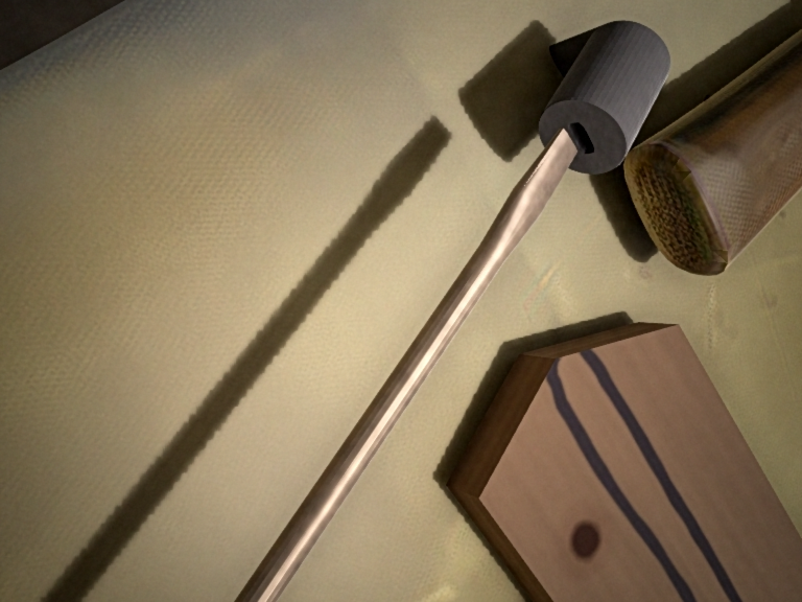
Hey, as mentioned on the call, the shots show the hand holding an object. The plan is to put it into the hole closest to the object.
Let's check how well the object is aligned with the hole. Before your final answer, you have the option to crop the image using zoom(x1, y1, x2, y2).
zoom(470, 50, 690, 270)
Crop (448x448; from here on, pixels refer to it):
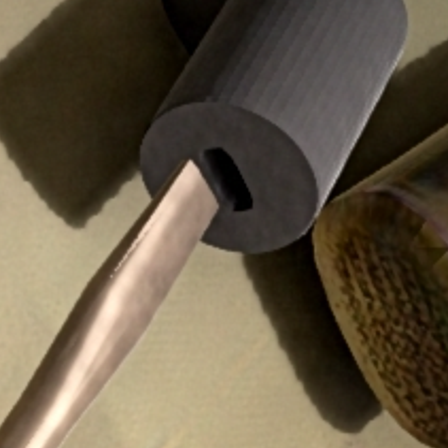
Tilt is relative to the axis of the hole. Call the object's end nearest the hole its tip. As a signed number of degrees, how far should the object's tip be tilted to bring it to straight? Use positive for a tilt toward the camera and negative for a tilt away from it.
-11°
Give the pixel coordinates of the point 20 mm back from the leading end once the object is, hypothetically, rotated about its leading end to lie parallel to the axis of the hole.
(126, 311)
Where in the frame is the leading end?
(201, 183)
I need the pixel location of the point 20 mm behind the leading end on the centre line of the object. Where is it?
(105, 324)
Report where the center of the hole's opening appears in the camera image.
(226, 180)
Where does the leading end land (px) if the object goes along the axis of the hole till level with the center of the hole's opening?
(234, 127)
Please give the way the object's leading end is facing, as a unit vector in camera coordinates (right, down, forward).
[0.55, -0.77, 0.33]
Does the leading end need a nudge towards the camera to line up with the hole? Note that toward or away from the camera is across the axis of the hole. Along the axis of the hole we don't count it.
no
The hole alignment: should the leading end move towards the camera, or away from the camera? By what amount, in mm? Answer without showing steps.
7.2 mm away
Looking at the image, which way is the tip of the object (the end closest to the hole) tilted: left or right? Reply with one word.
right
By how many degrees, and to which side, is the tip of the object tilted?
3° to the right
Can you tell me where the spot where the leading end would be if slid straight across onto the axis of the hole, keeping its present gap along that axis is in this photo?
(194, 236)
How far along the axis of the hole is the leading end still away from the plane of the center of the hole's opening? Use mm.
9.7 mm
